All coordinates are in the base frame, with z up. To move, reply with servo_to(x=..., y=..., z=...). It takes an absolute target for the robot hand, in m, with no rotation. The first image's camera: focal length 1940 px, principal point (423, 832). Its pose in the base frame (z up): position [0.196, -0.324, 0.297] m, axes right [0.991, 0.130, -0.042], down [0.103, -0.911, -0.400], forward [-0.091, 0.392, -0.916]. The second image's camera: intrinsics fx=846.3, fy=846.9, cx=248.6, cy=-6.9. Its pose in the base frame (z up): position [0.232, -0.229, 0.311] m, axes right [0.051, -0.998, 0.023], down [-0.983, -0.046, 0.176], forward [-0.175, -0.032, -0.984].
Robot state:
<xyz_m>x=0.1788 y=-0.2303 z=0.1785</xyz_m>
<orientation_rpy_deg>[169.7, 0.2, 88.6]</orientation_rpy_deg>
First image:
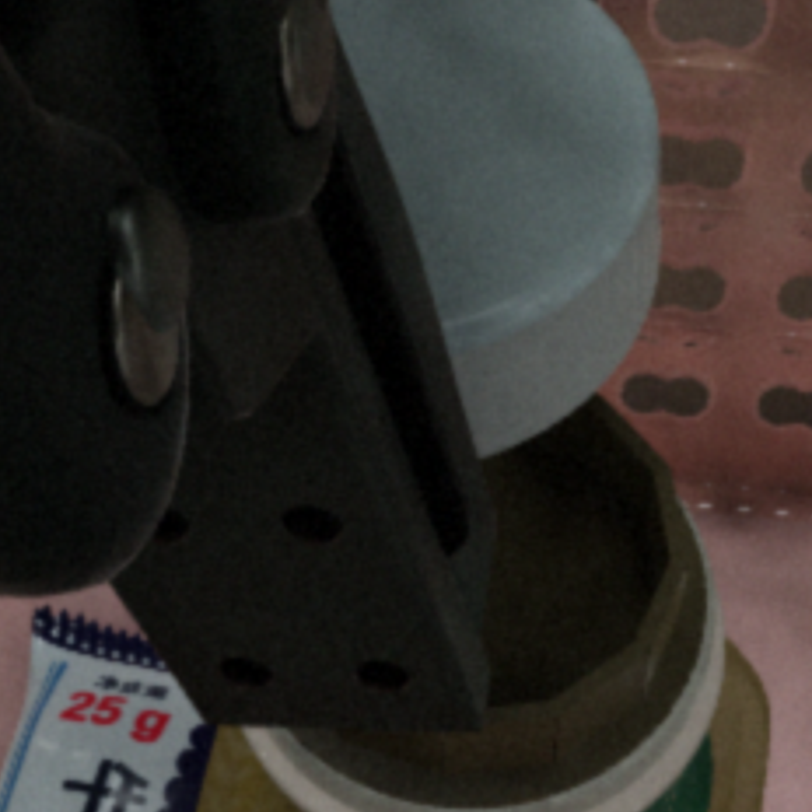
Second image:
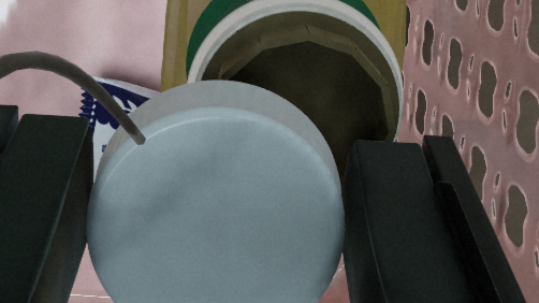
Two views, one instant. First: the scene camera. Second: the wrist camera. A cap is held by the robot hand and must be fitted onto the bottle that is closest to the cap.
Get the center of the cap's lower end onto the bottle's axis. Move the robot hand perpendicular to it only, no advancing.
servo_to(x=0.1861, y=-0.2445, z=0.1785)

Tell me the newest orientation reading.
[169.7, 0.2, 88.6]

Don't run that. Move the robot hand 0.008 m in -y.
servo_to(x=0.1788, y=-0.2383, z=0.1785)
